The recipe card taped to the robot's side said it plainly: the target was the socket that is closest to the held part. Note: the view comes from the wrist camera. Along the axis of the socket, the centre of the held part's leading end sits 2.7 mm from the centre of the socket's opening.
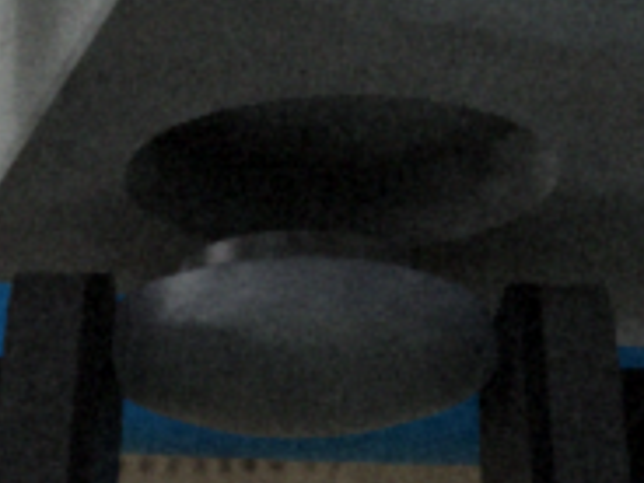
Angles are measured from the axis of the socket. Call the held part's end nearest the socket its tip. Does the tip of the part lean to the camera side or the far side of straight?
It leans to the far side, by 4°.

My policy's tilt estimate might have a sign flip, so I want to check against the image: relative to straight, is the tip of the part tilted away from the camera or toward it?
The tip is tilted away from the camera.

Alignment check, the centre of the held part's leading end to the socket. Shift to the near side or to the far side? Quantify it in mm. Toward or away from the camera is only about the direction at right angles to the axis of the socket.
14 mm to the near side

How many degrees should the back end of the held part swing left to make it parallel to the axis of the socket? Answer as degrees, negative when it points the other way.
0

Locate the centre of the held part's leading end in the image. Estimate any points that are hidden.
(299, 279)

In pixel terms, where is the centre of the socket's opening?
(342, 183)

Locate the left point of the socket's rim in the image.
(125, 187)

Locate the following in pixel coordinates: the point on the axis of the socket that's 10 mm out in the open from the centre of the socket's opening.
(345, 319)

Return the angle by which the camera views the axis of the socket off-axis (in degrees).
69

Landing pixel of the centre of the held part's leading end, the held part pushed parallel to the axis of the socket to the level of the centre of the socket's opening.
(299, 246)
